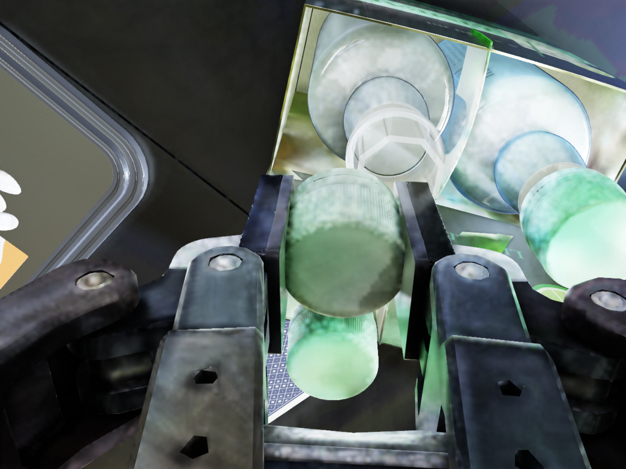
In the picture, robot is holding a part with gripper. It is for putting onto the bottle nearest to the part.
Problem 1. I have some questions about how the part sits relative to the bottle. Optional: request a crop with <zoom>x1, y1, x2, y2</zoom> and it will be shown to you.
<zoom>100, 50, 450, 400</zoom>
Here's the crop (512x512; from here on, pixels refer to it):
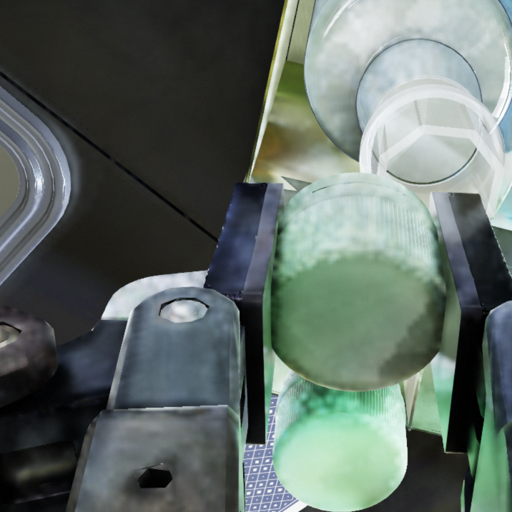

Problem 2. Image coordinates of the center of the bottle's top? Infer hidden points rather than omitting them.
[437, 186]

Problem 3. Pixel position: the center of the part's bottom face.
[354, 244]

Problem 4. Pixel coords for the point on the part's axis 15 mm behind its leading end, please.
[356, 302]

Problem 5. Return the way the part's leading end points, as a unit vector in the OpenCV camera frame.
[0.03, -0.56, 0.83]

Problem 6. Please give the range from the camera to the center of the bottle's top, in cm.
12.9 cm

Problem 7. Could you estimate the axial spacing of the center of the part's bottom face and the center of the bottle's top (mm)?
6.9 mm

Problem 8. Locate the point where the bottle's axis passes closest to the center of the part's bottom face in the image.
[442, 204]

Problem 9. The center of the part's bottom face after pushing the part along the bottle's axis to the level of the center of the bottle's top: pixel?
[354, 225]

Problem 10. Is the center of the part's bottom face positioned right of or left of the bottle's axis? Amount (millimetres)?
left, 13.7 mm

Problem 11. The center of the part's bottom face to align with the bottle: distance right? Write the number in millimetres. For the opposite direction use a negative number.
13.7

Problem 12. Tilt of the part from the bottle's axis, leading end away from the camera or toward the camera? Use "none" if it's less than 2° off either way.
toward

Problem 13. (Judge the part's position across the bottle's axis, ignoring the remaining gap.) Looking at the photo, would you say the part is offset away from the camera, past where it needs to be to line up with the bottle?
Yes

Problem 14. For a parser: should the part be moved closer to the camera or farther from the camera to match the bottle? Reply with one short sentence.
It should be moved closer to the camera.
